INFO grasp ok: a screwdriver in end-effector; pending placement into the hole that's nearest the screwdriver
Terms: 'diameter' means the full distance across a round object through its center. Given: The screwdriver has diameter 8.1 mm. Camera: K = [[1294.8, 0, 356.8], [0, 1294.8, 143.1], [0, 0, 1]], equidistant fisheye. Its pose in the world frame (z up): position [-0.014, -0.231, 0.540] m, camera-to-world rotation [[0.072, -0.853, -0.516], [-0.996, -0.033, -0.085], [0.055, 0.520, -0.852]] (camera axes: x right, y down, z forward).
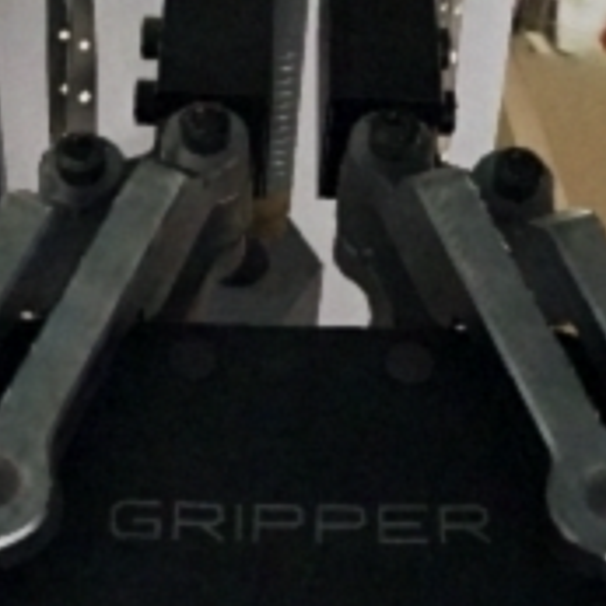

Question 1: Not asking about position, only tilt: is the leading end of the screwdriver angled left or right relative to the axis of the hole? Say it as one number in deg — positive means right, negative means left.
-0.4

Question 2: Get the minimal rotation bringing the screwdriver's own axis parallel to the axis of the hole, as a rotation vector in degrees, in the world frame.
[0, 3, 0]

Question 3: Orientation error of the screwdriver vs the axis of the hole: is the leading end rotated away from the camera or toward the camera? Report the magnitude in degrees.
2.6 degrees away

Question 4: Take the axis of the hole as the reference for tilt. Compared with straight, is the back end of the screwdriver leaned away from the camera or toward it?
Toward the camera

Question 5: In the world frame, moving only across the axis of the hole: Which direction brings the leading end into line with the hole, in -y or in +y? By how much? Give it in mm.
6 mm +y

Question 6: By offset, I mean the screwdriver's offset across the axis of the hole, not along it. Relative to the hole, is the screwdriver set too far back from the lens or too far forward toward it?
Too far back from the lens, 4 mm.

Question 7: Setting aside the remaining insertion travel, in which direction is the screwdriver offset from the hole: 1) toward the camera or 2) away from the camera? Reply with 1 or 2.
2

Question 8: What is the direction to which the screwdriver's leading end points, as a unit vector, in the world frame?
[-0.94, 0.01, -0.33]

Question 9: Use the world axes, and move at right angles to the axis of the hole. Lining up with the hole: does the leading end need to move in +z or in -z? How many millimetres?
4 mm +z

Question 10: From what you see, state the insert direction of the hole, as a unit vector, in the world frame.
[-0.96, 0.00, -0.29]
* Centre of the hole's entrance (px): (236, 260)
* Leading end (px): (268, 230)
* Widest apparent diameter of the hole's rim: 67 px
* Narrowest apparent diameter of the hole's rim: 53 px
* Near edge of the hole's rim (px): (235, 287)
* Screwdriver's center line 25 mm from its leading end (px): (273, 151)
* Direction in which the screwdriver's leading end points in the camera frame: [-0.09, 0.63, 0.77]
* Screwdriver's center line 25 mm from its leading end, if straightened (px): (272, 146)
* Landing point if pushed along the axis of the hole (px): (267, 245)
